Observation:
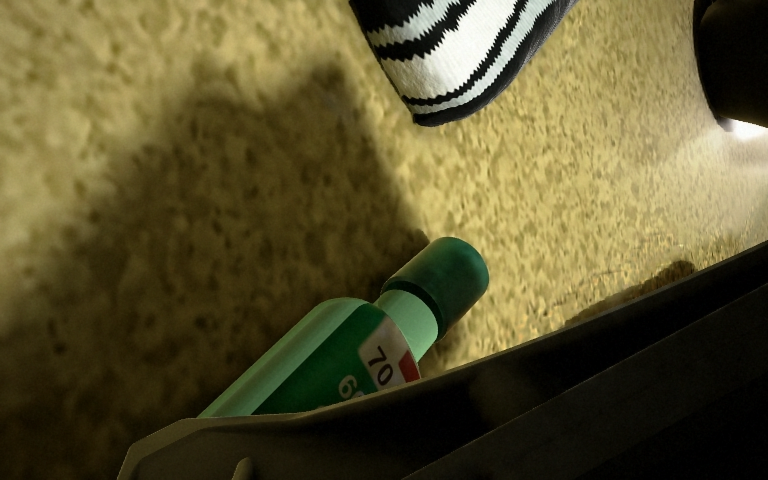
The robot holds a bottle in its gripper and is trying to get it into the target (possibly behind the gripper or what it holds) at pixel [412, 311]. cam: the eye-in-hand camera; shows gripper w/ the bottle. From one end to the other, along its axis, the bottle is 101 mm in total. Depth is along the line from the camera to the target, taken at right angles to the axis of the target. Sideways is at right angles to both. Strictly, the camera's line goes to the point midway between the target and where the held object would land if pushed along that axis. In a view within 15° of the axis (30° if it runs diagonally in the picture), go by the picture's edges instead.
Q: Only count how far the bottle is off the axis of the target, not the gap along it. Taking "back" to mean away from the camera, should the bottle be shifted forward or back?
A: back
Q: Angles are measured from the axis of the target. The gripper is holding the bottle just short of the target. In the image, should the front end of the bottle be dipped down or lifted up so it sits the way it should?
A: down
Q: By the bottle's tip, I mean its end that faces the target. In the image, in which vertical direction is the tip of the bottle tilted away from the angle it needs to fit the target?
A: Up
